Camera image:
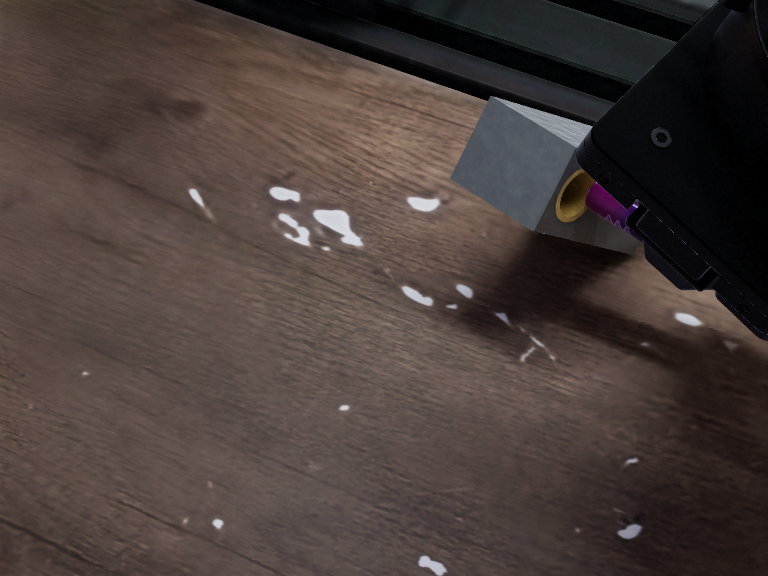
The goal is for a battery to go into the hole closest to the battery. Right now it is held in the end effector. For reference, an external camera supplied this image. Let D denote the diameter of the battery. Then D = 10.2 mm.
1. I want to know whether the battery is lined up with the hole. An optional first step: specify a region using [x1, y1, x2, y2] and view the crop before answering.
[520, 120, 650, 250]
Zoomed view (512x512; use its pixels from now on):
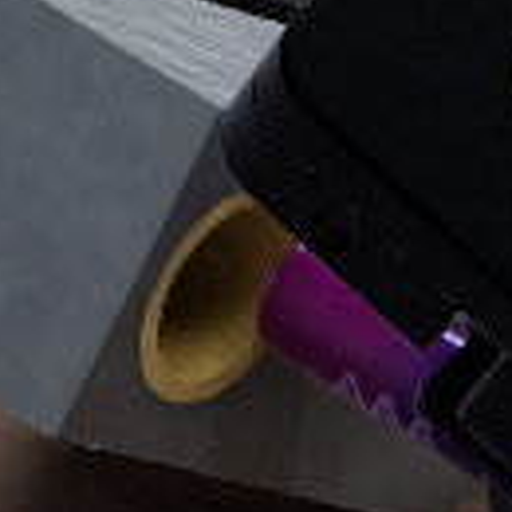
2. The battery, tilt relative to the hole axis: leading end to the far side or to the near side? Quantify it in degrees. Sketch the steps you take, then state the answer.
Leading end at (295, 278)
10 mm back along its center line: (409, 350)
If it were straight, that would be at (400, 343)
The difference has a component of 14.0 px to the far side
At about 7.62 px/mm, that's 14.0 / 7.62 = 1.8 mm
Its rear end leans asin(1.8 / 10) = 10° that way, so its leading end points to the near side
So: Near side, 10 degrees
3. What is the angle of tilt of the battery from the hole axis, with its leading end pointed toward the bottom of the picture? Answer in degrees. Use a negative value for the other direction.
-1
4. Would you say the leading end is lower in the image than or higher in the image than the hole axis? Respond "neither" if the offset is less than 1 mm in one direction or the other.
Higher
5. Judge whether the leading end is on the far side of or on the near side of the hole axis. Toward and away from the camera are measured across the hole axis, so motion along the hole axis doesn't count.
Far side
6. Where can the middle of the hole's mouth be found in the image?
(226, 293)
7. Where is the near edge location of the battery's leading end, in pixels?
(271, 264)
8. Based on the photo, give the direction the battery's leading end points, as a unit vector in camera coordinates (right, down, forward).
[-0.76, -0.51, 0.40]
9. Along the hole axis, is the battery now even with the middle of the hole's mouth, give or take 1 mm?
Yes
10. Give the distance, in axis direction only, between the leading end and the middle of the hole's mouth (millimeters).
0.9 mm
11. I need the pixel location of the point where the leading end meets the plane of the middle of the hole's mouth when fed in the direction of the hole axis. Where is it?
(285, 272)
